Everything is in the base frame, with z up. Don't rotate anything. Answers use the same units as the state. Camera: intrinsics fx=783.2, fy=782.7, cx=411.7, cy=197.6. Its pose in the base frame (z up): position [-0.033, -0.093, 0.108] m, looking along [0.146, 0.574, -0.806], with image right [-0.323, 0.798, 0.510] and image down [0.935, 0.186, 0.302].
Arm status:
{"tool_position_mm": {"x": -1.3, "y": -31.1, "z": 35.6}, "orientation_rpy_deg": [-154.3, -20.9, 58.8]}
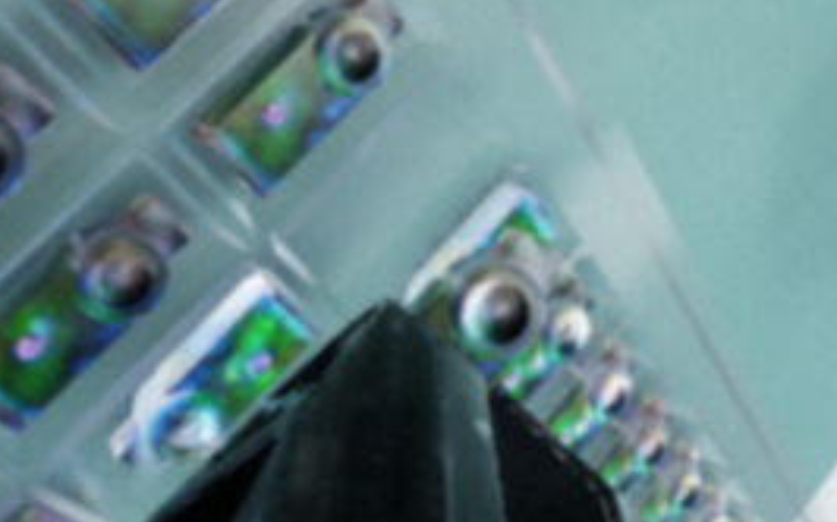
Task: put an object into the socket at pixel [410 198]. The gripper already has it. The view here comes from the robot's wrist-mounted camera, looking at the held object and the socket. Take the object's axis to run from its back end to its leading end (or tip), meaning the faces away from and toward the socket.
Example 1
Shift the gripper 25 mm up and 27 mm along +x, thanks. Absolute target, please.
{"x": 25.7, "y": -31.1, "z": 60.6}
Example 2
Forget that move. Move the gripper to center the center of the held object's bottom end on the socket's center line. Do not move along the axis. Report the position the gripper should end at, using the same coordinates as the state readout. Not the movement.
{"x": -13.3, "y": -25.3, "z": 35.6}
